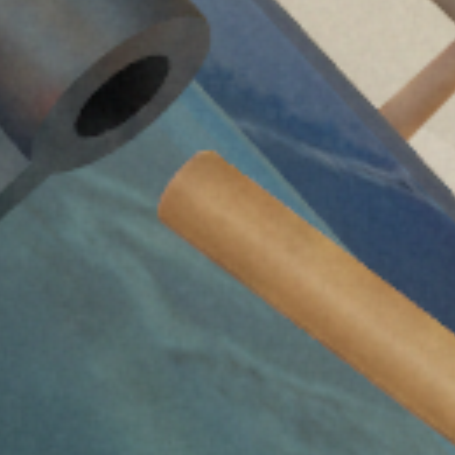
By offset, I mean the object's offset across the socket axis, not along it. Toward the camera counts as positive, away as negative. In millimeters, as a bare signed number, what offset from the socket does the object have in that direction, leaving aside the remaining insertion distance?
-3

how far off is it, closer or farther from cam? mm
farther, 3 mm

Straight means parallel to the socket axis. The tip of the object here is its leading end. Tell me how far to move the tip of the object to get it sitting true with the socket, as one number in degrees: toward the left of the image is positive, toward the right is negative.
-12°

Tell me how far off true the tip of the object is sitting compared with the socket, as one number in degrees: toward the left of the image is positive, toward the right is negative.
12°
